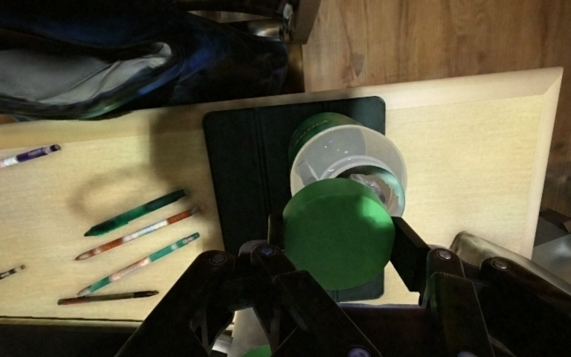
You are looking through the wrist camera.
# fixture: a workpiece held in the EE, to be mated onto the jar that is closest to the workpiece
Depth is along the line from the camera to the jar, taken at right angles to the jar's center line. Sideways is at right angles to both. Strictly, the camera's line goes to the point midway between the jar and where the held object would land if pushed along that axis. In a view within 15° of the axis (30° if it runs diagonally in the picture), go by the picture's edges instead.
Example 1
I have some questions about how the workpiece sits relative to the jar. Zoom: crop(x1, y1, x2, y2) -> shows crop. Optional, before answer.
crop(220, 110, 450, 340)
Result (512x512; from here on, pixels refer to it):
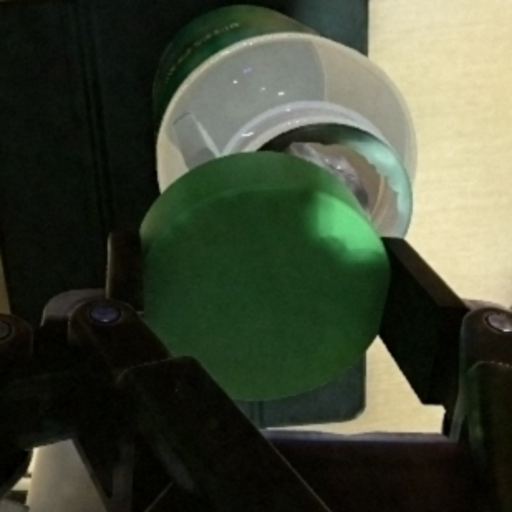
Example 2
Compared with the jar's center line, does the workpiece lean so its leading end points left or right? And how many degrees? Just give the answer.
2° right
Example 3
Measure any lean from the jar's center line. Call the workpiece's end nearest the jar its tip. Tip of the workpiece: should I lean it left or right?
Left.
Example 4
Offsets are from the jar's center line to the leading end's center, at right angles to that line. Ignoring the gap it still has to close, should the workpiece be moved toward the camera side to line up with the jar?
Yes
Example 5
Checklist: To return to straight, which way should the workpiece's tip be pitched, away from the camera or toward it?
The tip should be pitched 4° away from the camera.
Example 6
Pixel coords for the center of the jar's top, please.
(319, 214)
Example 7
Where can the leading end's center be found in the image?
(252, 259)
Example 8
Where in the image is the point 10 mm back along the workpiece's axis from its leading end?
(258, 281)
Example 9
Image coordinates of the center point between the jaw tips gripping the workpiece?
(254, 257)
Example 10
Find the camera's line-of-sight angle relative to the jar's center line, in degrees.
27
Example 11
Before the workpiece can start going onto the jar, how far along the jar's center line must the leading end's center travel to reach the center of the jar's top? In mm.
4.9 mm
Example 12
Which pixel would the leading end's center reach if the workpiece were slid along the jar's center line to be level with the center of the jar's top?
(248, 251)
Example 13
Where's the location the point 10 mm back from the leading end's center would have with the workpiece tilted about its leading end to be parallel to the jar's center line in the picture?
(258, 278)
